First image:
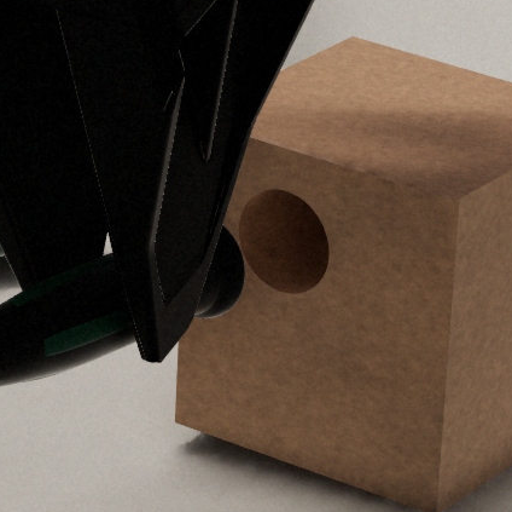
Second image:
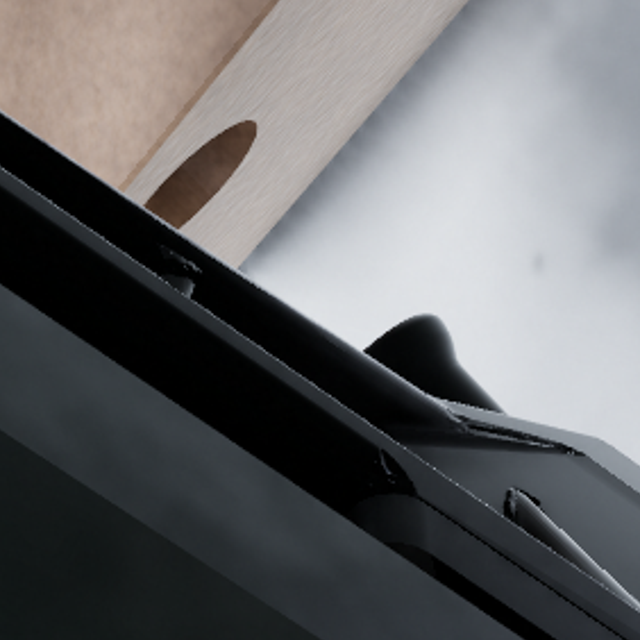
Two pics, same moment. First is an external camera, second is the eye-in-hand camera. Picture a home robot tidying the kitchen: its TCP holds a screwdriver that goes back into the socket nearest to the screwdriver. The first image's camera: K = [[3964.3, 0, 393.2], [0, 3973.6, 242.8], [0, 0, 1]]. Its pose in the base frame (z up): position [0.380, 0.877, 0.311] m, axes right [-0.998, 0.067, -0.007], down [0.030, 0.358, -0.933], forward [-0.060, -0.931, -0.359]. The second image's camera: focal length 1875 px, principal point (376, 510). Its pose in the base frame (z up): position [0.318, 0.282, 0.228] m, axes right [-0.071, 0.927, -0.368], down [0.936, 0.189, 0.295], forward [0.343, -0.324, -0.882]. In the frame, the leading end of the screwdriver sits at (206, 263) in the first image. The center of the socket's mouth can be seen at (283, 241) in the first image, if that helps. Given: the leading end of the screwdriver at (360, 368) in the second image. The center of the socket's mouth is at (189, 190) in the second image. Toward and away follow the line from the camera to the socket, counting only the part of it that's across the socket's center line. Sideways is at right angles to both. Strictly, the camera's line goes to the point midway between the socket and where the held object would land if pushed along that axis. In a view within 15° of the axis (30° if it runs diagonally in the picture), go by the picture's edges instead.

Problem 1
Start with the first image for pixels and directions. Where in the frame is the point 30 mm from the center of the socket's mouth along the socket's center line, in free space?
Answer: (188, 292)
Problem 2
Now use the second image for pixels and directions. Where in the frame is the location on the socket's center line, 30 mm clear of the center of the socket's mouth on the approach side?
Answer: (384, 388)
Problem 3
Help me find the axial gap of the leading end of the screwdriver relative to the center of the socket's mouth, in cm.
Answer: 2.73
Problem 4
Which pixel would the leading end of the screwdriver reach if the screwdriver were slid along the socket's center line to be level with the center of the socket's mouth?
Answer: (177, 183)
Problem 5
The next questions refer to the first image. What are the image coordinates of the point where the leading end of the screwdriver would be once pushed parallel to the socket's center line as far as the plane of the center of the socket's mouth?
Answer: (292, 217)
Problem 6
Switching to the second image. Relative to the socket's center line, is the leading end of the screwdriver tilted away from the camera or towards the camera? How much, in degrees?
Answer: 4.5° away
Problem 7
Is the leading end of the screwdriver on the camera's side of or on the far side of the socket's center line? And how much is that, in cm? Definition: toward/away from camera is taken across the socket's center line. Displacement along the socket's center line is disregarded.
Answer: 0.56 cm to the camera's side
